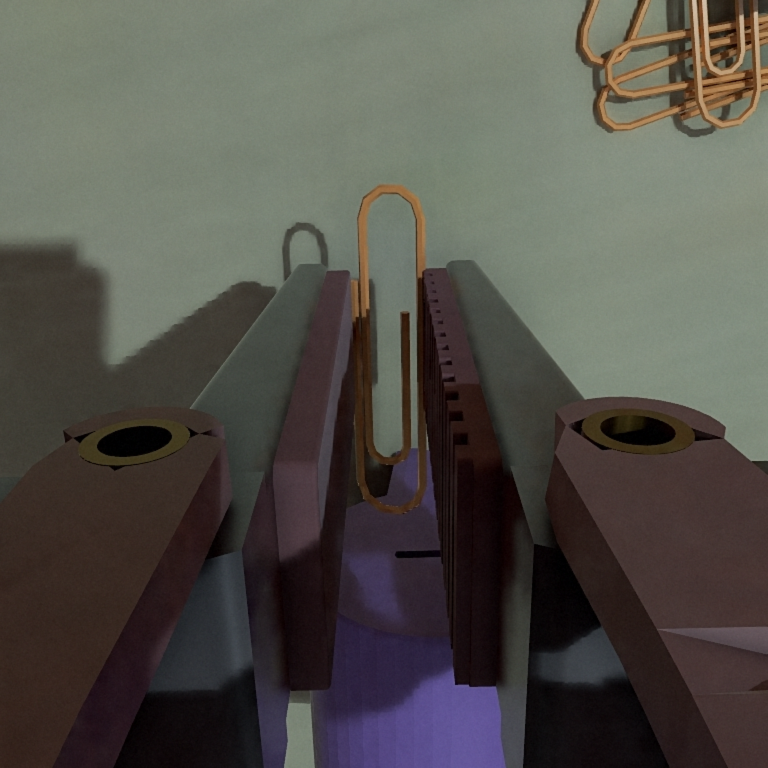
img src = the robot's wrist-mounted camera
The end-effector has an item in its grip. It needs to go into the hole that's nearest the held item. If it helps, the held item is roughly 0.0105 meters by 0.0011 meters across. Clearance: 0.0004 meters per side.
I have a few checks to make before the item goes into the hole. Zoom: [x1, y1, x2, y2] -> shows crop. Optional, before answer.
[140, 240, 570, 670]
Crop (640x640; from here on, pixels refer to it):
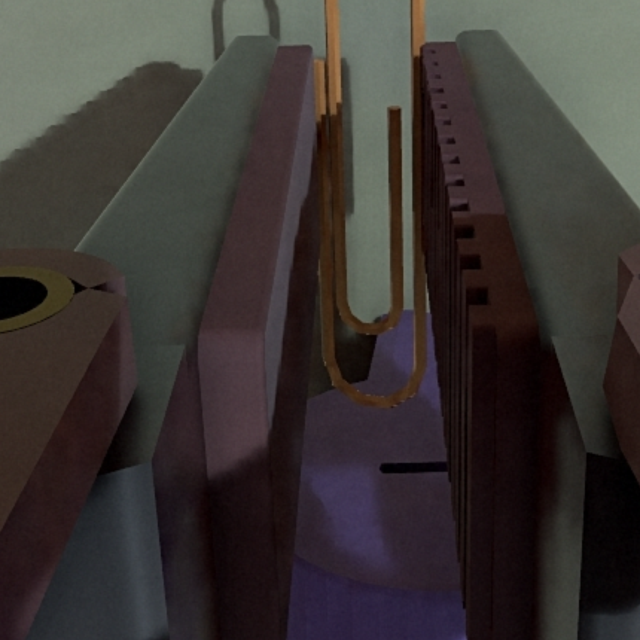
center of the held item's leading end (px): [374, 406]
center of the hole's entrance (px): [433, 467]
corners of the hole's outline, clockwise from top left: [378, 463], [487, 460], [489, 470], [379, 473]
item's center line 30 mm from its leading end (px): [368, 112]
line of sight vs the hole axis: 57°
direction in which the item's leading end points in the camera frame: [0.02, 0.93, 0.36]
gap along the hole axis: 8.1 mm
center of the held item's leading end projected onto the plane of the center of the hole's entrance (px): [376, 476]
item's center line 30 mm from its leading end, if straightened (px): [370, 114]
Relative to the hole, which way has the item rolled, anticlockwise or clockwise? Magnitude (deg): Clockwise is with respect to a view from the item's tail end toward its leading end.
clockwise, 16°
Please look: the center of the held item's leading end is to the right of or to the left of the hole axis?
left
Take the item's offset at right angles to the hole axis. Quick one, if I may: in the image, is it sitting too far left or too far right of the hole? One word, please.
left
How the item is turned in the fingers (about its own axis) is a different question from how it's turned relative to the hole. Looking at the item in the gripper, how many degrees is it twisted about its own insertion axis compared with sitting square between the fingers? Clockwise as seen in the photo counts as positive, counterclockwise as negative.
15°
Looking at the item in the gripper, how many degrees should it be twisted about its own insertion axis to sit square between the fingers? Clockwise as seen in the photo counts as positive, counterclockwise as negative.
-15°
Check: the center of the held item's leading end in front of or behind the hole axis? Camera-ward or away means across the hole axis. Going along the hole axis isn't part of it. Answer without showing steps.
in front
